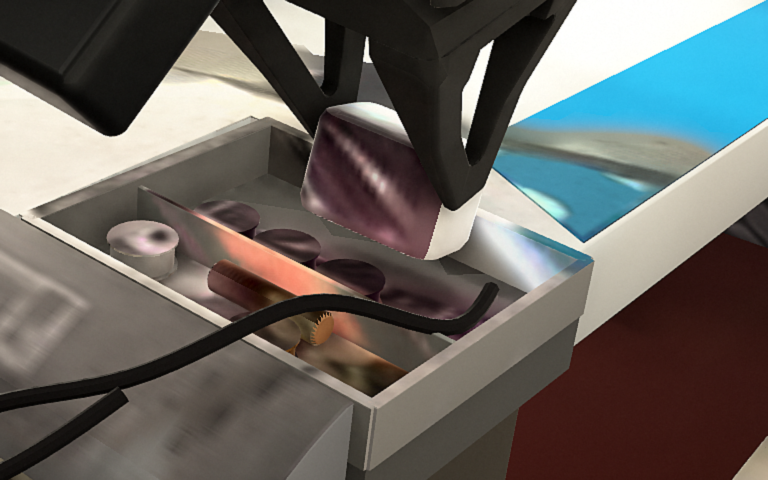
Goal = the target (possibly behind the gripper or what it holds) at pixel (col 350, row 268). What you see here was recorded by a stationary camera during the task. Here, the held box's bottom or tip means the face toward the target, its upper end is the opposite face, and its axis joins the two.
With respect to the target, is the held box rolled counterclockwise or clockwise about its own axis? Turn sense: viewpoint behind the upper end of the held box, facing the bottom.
Counterclockwise
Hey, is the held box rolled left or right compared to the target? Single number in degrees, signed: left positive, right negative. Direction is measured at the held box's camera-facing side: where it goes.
-7
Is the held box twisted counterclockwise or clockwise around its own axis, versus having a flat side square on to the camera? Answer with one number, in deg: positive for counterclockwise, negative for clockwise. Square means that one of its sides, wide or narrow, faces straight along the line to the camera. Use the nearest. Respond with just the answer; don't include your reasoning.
-24
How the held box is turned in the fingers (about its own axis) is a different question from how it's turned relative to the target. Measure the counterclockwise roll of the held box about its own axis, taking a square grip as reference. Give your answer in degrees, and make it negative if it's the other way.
10
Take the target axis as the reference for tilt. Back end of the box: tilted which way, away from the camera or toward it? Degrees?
Away from the camera, 10°
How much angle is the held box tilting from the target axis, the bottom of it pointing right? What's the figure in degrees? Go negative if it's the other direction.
-8
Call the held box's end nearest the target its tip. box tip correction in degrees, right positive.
8
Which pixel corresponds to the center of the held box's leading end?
[380, 228]
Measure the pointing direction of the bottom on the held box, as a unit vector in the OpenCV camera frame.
[-0.26, 0.91, 0.32]
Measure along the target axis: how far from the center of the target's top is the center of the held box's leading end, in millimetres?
14.9 mm
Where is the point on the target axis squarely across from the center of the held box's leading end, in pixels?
[354, 225]
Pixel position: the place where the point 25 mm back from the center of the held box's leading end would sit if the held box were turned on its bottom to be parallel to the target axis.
[390, 152]
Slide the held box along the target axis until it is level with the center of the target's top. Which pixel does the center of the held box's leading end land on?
[375, 272]
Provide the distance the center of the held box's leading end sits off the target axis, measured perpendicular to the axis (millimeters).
7.7 mm
